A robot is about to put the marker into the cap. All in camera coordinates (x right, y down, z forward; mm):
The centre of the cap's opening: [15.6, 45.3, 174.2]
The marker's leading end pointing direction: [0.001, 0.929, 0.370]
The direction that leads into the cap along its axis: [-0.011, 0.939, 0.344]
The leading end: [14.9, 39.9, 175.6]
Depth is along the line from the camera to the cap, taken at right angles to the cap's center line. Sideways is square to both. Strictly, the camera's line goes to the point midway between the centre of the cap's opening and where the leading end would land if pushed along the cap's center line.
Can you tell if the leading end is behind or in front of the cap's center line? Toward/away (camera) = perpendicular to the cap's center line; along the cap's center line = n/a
Behind
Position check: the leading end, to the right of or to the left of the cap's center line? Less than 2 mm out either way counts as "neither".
neither
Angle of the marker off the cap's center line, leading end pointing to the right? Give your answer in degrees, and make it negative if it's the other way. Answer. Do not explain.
1
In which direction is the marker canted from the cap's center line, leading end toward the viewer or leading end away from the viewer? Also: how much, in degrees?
Away, 2 degrees
